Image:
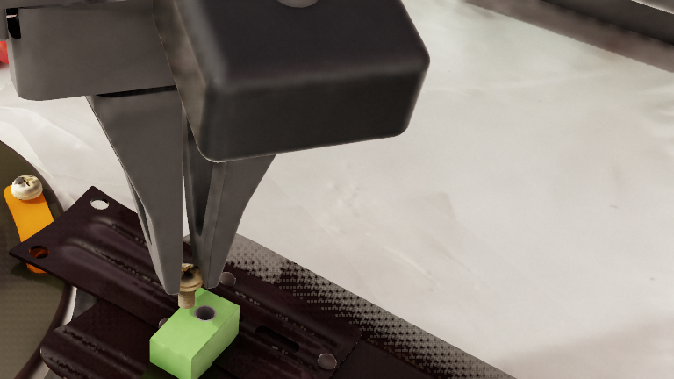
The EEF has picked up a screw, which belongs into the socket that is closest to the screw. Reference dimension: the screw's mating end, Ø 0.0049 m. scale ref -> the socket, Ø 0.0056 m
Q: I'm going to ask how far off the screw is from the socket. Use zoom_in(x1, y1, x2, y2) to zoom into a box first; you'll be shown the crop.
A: zoom_in(140, 230, 250, 340)
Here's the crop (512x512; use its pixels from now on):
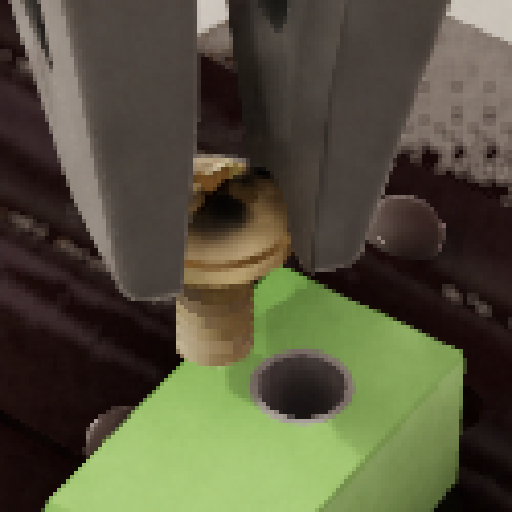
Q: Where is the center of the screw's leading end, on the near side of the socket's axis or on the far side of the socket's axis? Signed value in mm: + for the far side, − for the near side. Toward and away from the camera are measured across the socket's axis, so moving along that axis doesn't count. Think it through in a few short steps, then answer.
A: Bottom at (215, 348), socket at (302, 386)
Gap along the axis ≈ 2.9 mm
Pushed straight in, it lands at (214, 379)
Its miss has a component of 5.6 px to the far side
Scale that way ≈ 11.2 px/mm
Offset = 5.6 / 11.2 = 0.5 mm
Final answer: 0.5
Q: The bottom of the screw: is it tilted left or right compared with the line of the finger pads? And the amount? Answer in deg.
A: 0°
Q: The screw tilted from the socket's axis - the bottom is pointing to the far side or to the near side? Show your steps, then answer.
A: Bottom at (215, 348)
10 mm back along its center line: (215, 224)
If it were straight, that would be at (217, 236)
The difference has a component of 13.1 px to the far side
At about 11.11 px/mm, that's 13.1 / 11.11 = 1.2 mm
Its upper end leans asin(1.2 / 10) = 7° that way, so its bottom points to the near side
Final answer: near side
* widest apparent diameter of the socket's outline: 89 px
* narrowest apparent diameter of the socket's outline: 63 px
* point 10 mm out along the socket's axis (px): (306, 276)
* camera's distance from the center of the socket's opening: 34.1 cm
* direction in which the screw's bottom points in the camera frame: [-0.07, 0.84, 0.54]
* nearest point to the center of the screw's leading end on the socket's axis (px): (303, 355)
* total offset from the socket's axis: 5.6 mm
